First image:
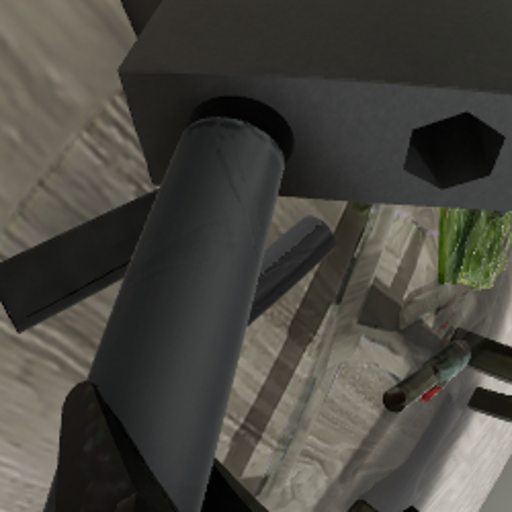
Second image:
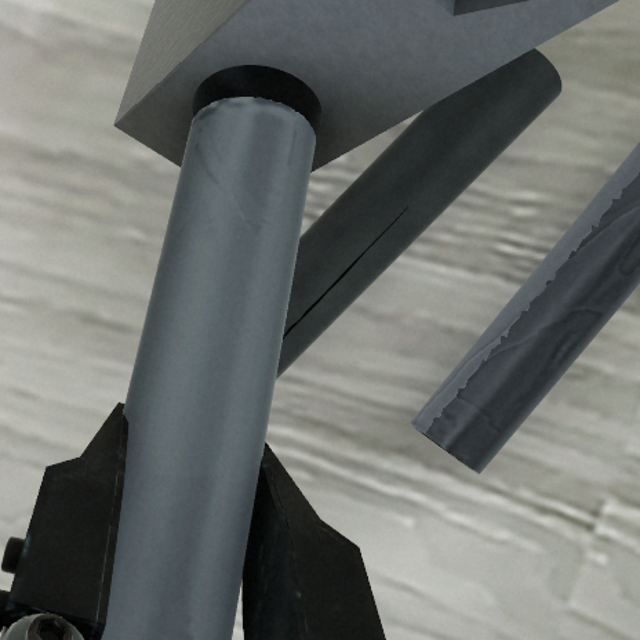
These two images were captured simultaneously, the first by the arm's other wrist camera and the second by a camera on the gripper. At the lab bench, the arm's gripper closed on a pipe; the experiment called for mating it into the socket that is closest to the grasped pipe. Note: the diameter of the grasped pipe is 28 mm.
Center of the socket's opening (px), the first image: (239, 138)
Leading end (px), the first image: (231, 154)
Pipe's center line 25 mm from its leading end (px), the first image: (205, 235)
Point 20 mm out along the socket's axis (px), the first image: (224, 196)
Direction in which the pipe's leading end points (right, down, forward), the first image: [0.21, -0.75, 0.63]
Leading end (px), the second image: (252, 135)
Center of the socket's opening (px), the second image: (255, 114)
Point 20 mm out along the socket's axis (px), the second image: (239, 185)
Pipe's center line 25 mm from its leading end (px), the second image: (232, 233)
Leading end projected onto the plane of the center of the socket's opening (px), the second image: (256, 119)
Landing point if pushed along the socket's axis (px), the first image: (235, 141)
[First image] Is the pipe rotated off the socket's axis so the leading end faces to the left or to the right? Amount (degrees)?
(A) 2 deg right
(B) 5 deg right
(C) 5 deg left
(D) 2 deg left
A
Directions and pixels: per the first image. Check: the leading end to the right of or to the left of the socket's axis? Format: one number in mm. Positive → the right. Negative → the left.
-1
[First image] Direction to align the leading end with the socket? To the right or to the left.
Right
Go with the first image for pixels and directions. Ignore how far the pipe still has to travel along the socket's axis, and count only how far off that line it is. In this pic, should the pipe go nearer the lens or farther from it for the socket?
Nearer
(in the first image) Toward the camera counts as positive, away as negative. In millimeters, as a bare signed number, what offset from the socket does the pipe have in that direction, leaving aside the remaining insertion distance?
-1
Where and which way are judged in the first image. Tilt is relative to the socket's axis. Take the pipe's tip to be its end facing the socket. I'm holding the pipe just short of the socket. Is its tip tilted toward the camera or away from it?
Toward the camera.
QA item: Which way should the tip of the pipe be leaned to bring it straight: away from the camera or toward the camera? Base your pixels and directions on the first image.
The tip should be leaned 5° away from the camera.
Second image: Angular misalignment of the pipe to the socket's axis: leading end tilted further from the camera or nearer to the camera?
Nearer
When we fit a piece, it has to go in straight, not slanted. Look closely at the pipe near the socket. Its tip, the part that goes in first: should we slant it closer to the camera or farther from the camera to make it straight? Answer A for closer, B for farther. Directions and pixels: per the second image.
B
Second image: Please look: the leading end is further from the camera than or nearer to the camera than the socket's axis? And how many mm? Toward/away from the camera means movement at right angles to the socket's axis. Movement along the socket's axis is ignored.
Further, 2 mm
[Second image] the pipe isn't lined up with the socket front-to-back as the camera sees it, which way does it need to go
forward, toward the camera
